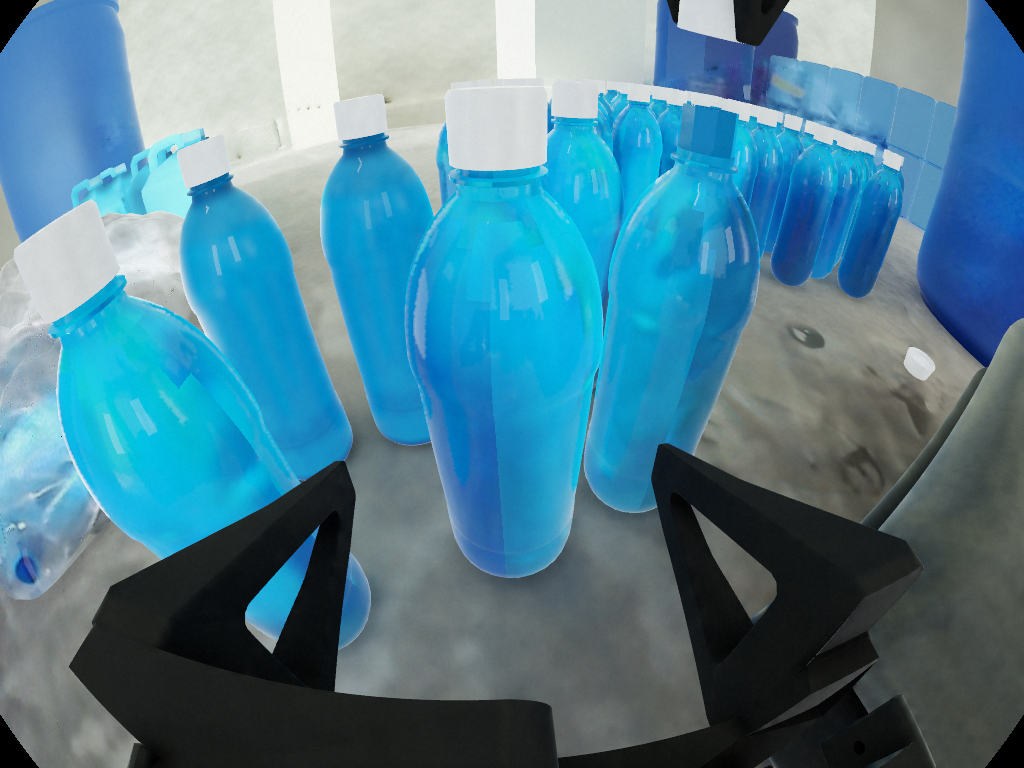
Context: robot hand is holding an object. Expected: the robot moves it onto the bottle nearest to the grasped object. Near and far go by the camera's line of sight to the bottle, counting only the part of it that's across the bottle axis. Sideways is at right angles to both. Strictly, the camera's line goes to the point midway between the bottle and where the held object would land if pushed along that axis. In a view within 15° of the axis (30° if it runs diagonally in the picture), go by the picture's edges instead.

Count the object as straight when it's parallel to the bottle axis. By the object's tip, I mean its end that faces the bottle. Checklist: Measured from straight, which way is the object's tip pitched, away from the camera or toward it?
The tip is pitched 12° away from the camera.
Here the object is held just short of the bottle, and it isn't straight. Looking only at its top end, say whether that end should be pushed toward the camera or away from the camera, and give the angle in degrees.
Away from the camera, 12°
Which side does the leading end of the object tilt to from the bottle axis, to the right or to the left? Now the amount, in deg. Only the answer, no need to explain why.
4 degrees left
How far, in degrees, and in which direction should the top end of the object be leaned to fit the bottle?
4° to the left
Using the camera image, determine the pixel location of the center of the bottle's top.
[711, 108]
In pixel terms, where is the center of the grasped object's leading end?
[713, 34]
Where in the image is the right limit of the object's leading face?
[749, 43]
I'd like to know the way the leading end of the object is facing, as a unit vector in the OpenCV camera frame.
[0.04, 0.58, 0.82]
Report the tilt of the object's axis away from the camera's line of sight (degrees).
86
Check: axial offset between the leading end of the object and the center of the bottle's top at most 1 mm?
No
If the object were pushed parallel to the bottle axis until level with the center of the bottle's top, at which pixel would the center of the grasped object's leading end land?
[707, 107]
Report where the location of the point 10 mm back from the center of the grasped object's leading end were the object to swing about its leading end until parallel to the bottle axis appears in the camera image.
[714, 13]
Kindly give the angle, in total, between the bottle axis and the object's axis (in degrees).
13
